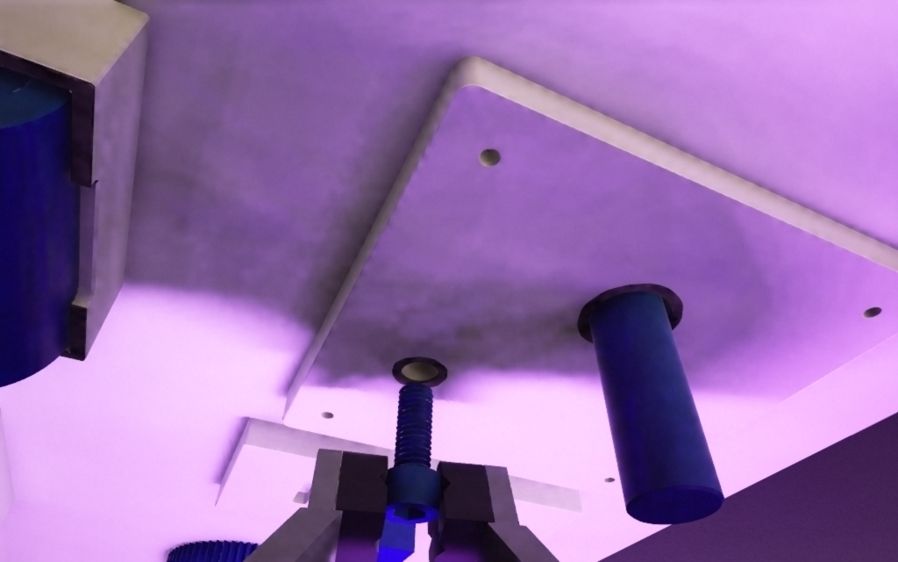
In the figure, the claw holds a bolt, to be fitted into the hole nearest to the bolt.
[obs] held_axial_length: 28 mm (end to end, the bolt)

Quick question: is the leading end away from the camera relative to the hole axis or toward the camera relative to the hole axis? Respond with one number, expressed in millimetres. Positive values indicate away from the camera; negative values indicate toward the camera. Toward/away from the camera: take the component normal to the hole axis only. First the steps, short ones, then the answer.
Leading end at (416,392), hole at (419,373)
Gap along the axis ≈ 4.3 mm
Pushed straight in, it lands at (417,376)
Its miss has a component of 3.6 px away from the camera
Scale that way ≈ 2.36 px/mm
Offset = 3.6 / 2.36 = 1.5 mm
Answer: 1.5

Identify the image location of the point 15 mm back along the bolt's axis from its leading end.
(412,453)

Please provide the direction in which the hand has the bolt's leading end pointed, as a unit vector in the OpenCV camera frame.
[0.01, -0.76, 0.65]
